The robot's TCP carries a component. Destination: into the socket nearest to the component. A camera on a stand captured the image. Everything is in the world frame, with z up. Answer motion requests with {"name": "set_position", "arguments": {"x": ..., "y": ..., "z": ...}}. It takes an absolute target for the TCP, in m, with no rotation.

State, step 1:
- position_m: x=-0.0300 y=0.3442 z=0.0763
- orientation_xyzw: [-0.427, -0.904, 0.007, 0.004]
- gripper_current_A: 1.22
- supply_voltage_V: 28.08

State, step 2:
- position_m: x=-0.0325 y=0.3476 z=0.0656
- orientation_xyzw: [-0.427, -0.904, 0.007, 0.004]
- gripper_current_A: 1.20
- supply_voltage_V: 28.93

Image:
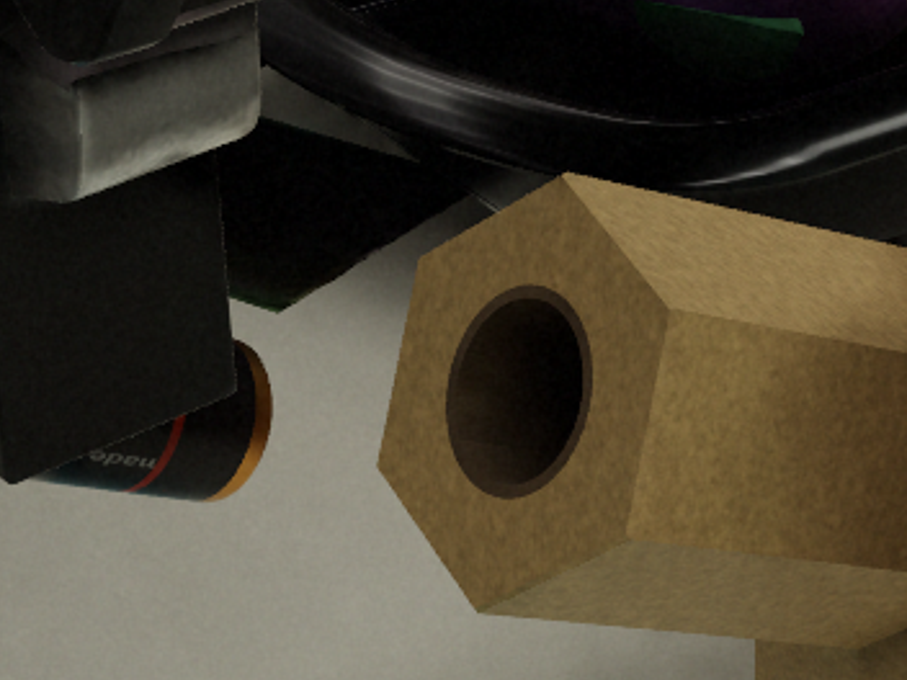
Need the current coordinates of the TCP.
x=-0.0325 y=0.3476 z=0.0656
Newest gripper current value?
1.20 A
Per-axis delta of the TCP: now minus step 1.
x=-0.0025 y=0.0034 z=-0.0107
